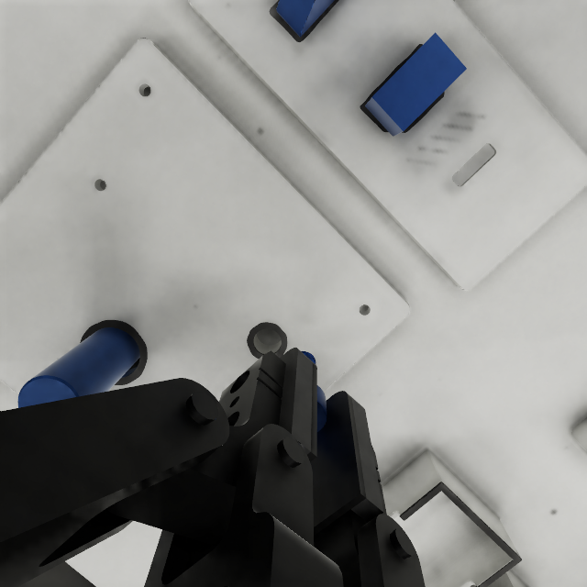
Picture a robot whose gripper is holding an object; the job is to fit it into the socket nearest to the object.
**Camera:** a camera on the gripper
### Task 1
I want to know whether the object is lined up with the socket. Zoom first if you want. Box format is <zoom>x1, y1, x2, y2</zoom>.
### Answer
<zoom>190, 260, 360, 430</zoom>
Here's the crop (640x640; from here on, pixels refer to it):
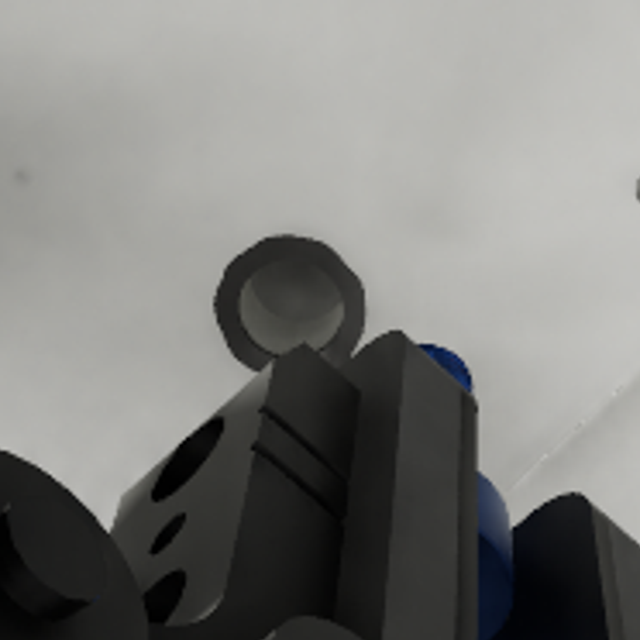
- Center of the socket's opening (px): (290, 310)
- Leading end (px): (422, 384)
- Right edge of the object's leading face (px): (473, 390)
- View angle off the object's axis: 29 degrees
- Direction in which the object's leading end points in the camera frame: [0.02, -0.37, 0.93]
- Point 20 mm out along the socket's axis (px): (269, 396)
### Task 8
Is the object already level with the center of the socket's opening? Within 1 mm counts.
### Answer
No
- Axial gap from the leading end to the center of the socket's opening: 10.6 mm
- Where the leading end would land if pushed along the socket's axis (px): (423, 339)
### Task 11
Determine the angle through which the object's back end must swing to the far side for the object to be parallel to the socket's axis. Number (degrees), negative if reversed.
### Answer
-8
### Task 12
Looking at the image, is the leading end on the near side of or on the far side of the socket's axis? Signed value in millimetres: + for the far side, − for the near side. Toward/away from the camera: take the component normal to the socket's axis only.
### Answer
0.9
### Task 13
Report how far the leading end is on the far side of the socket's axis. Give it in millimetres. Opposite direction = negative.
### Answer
0.9
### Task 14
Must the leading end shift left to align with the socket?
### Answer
Yes
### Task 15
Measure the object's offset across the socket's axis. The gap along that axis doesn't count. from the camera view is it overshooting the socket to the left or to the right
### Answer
to the right
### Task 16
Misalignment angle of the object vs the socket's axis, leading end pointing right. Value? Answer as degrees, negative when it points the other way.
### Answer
-1
